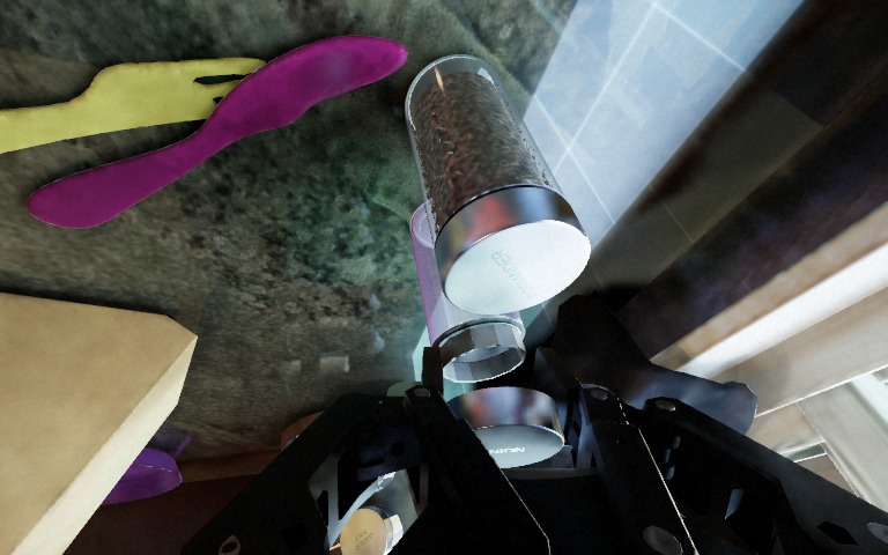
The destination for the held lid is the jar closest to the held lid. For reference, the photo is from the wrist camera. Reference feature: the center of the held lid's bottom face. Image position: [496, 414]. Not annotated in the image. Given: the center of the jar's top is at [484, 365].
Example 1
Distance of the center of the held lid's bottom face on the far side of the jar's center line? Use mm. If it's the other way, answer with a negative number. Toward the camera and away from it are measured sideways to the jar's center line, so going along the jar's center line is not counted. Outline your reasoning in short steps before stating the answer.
Leading end at [496, 414], jar at [484, 365]
Gap along the axis ≈ 25.0 mm
Pushed straight on, it lands at [480, 352]
Its miss has a component of 13.6 px towards the camera
Scale that way ≈ 0.95 px/mm
Offset = 13.6 / 0.95 = 14.3 mm
Answer: -14.3

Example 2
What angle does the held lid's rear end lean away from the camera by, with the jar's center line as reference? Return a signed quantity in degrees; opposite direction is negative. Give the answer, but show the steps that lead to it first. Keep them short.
If it were straight, the held lid would be seen about 75° from end-on
It's seen about 68° from end-on
Its rear end leans 75 - 68 = 7° towards the camera, so its leading end points away from the camera
Answer: -7

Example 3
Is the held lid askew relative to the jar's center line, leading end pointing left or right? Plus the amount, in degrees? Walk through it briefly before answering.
Leading end at [496, 414]
10 mm back along its center line: [499, 442]
If it were straight, that would be at [503, 442]
The difference has a component of 3.7 px left
At about 2.87 px/mm, that's 3.7 / 2.87 = 1.3 mm
Its rear end leans asin(1.3 / 10) = 7° that way, so its leading end points right
Answer: 7° right

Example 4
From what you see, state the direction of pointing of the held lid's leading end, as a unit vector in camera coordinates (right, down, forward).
[-0.03, -0.74, 0.68]

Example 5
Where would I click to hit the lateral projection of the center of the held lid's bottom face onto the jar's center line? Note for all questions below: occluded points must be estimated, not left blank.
[499, 423]
